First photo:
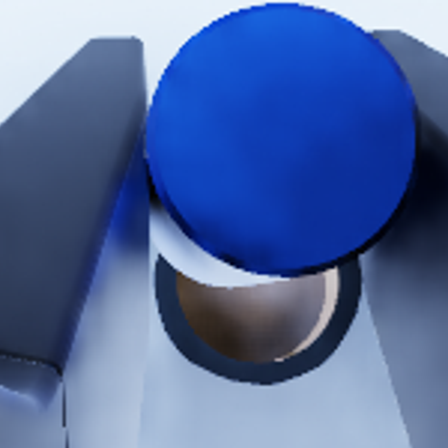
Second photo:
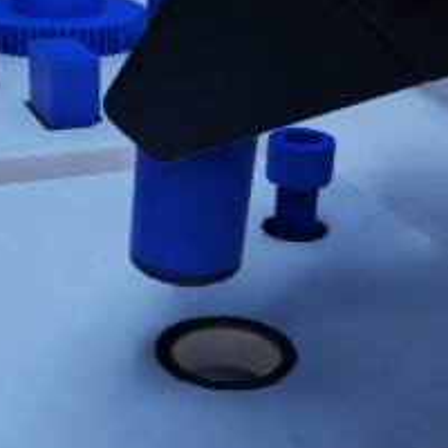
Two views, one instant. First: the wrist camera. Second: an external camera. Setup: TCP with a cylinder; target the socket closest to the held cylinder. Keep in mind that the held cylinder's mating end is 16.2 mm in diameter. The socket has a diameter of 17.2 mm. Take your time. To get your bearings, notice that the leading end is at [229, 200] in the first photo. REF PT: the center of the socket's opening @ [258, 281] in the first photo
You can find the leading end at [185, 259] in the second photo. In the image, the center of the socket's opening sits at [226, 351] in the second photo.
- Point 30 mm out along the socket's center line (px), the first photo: [307, 251]
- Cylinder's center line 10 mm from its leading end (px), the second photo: [191, 196]
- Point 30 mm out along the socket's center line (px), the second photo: [238, 169]
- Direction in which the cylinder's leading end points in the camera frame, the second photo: [-0.10, 0.86, 0.50]
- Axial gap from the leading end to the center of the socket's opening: 17.4 mm
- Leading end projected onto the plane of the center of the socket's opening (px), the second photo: [181, 362]
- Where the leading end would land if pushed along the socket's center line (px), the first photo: [210, 222]
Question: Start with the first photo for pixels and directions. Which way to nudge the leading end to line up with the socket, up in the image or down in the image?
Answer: Down
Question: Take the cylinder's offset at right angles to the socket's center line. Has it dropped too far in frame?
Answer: No
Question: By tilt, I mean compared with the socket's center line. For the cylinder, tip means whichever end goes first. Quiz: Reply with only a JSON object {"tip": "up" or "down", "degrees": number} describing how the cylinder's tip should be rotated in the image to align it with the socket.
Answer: {"tip": "down", "degrees": 3.7}
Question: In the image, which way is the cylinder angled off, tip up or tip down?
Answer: Tip up
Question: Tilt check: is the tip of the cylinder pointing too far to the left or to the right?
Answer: right
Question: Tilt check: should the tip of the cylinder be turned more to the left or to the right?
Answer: left
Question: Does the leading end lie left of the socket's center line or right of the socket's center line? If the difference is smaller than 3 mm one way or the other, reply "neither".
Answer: Left
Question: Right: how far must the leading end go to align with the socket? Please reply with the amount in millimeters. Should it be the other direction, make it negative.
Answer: +5.0
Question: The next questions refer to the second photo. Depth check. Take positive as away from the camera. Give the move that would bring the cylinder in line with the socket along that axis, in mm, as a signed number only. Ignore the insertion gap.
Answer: +4.0
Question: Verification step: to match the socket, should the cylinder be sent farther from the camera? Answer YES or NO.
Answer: YES
